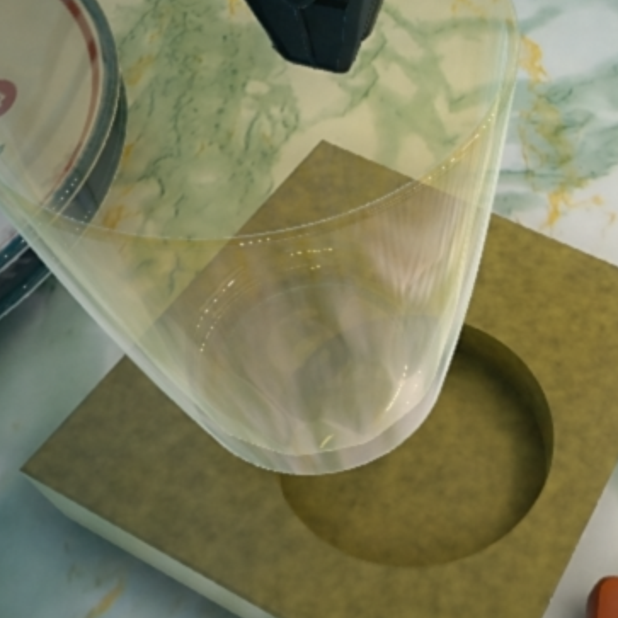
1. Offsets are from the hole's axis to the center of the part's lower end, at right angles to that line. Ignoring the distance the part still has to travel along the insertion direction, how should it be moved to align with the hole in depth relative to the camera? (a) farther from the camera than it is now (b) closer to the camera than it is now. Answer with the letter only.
b

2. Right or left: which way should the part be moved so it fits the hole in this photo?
right

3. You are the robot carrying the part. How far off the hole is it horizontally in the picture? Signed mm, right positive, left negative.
-20.0 mm

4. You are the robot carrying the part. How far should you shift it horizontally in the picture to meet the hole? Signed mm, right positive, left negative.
+20.0 mm
